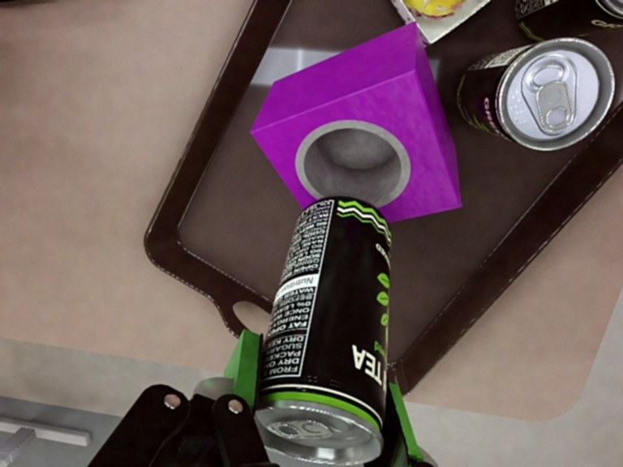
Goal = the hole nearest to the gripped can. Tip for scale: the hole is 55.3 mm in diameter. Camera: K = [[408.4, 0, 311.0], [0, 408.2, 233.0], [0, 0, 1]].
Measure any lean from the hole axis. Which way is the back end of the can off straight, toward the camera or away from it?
Toward the camera, by 4.1°.

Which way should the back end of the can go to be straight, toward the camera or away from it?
Away from the camera, by 4.1°.

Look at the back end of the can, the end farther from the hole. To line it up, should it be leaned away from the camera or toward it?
Away

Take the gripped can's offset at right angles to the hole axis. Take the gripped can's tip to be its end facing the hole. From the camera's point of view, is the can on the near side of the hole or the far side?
The far side.
